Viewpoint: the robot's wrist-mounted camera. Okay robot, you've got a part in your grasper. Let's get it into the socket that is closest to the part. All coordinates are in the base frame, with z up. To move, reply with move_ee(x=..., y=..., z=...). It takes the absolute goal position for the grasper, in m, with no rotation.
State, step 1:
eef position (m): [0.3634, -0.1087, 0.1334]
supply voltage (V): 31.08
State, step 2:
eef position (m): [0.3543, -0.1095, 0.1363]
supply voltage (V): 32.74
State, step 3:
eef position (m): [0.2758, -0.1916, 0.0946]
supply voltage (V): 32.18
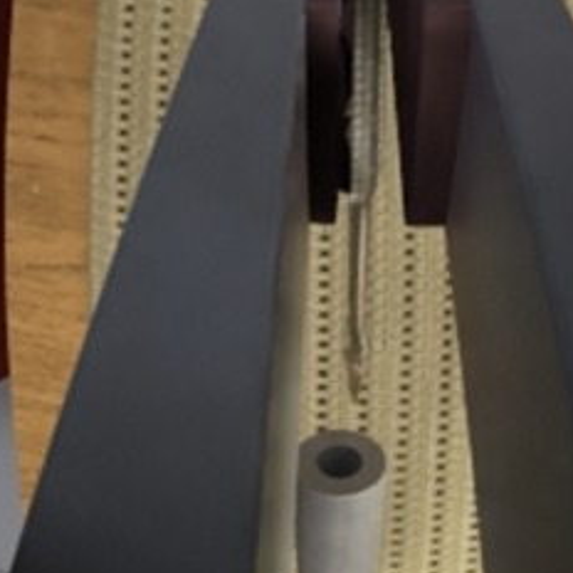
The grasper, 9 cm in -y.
move_ee(x=0.2758, y=-0.2816, z=0.0946)

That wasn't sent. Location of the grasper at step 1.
[0.3634, -0.1087, 0.1334]

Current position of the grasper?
[0.2758, -0.1916, 0.0946]
